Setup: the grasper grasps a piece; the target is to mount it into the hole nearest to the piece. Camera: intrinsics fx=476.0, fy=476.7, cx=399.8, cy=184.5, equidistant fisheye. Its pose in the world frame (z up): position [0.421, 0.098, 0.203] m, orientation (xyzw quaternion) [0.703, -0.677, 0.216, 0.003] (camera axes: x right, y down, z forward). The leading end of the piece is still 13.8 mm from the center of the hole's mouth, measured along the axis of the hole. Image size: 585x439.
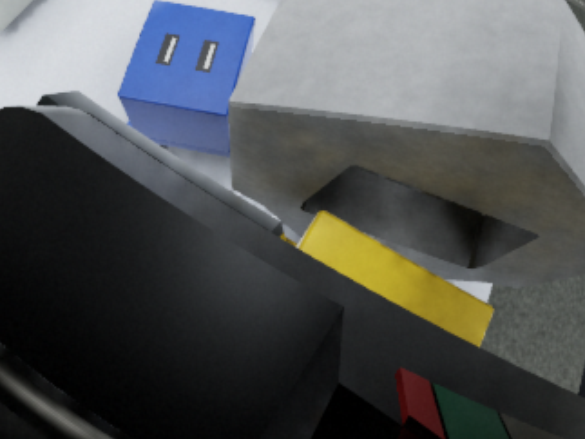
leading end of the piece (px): (382, 275)
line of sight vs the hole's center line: 72°
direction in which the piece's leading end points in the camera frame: [0.41, -0.79, 0.45]
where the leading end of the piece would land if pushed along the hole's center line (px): (396, 225)
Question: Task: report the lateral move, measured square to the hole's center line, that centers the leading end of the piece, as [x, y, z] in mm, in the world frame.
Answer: [-1.0, -3.5, 5.2]
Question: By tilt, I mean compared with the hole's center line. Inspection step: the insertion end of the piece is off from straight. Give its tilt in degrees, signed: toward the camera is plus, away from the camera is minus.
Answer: -6°
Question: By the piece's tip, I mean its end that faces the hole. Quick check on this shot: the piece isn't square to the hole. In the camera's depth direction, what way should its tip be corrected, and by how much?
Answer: Toward the camera, 6°
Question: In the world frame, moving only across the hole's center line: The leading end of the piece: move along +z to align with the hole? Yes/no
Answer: yes
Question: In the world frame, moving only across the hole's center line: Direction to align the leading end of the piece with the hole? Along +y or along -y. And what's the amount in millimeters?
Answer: -y, 3.5 mm
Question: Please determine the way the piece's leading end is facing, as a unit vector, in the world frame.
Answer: [0.89, -0.46, -0.05]
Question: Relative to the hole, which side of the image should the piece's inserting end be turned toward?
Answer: Left
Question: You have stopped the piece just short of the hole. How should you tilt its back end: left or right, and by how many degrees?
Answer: Right, 10°
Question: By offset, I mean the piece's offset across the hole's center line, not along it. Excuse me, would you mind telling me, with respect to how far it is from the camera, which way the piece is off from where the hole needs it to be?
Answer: Too far from the camera
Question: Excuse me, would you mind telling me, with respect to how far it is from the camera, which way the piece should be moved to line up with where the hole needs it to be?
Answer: Nearer the camera
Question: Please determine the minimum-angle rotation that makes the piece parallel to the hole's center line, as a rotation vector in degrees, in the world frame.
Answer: [-1, -3, 11]
